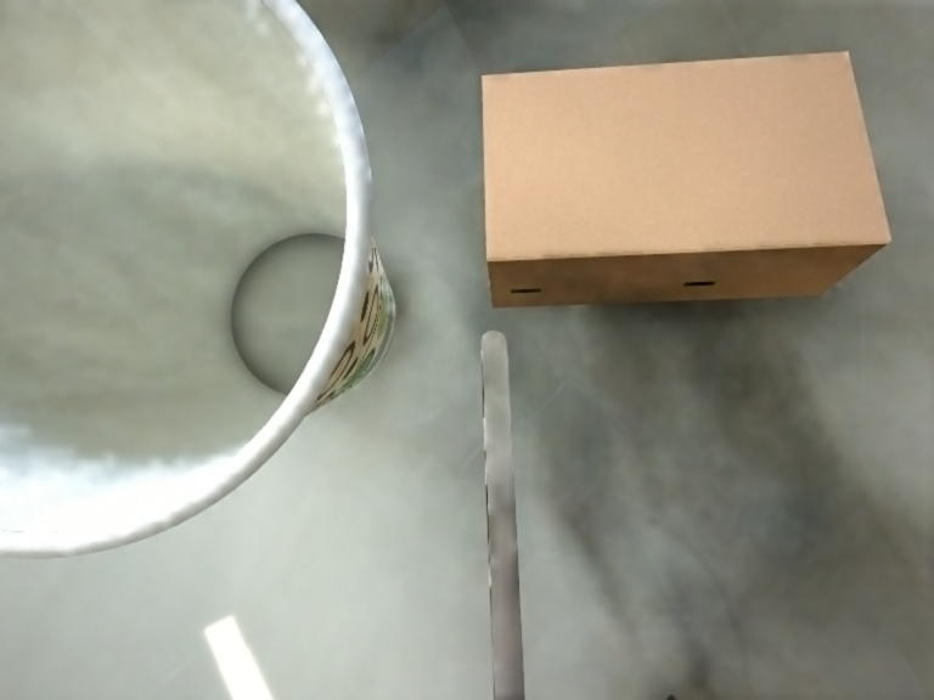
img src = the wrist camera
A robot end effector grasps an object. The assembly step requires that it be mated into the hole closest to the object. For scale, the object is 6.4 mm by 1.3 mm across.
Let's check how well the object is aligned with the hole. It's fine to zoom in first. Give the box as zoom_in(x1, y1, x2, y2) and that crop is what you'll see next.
zoom_in(350, 230, 600, 480)
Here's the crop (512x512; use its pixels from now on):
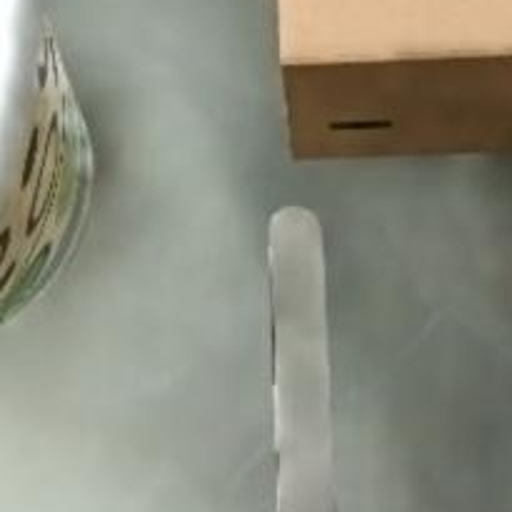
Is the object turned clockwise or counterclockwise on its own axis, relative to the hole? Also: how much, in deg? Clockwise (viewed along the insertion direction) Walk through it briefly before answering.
Across its leading end, its midline runs from (271, 206) to (316, 208)
Matched to the hole, that would run from (270, 208) to (317, 206)
So it's rolled about 17° clockwise
Answer: 17° clockwise
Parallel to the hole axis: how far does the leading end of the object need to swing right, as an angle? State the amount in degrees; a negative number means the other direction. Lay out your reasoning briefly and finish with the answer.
Leading end at (294, 207)
30 mm back along its center line: (305, 463)
If it were straight, that would be at (301, 463)
The difference has a component of 4.0 px right
At about 9.05 px/mm, that's 4.0 / 9.05 = 0.4 mm
Its rear end leans asin(0.4 / 30) = 1° that way, so its leading end points left
Answer: 1
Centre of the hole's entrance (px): (360, 125)
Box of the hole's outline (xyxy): [329, 120, 392, 130]
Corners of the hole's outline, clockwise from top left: (329, 123), (392, 120), (391, 127), (329, 130)
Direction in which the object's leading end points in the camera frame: [-0.03, -0.96, 0.29]
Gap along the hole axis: 9.9 mm
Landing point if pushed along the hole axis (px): (292, 128)
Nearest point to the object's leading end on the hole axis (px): (364, 204)
